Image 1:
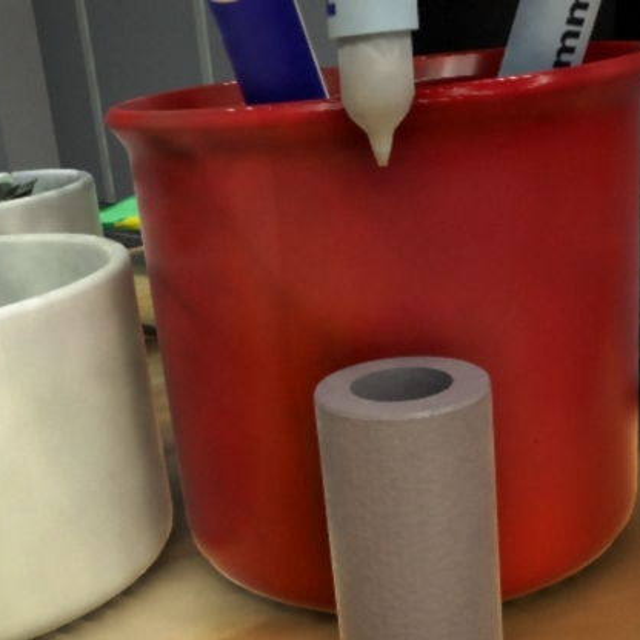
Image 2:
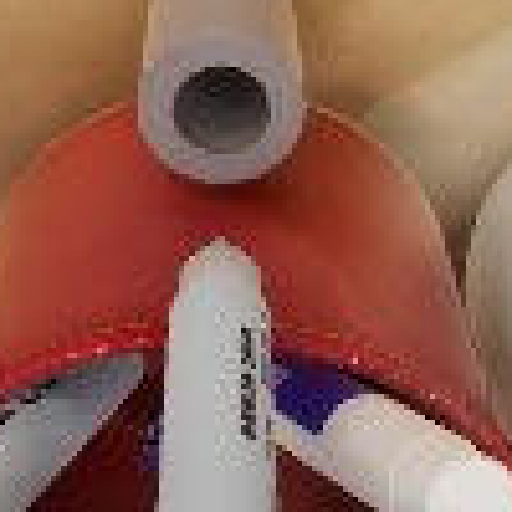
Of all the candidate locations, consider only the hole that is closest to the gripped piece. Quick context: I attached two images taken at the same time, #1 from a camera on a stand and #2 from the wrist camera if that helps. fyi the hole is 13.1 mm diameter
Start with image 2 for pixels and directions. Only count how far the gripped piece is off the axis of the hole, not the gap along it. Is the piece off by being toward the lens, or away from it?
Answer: Away from the lens, 4.1 mm.

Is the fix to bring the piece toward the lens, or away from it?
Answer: Toward the lens, 4.1 mm.

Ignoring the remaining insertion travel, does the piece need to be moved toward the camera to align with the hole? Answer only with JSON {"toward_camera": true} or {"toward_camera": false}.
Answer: {"toward_camera": true}

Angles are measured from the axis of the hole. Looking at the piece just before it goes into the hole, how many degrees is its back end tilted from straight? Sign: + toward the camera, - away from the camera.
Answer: -2°
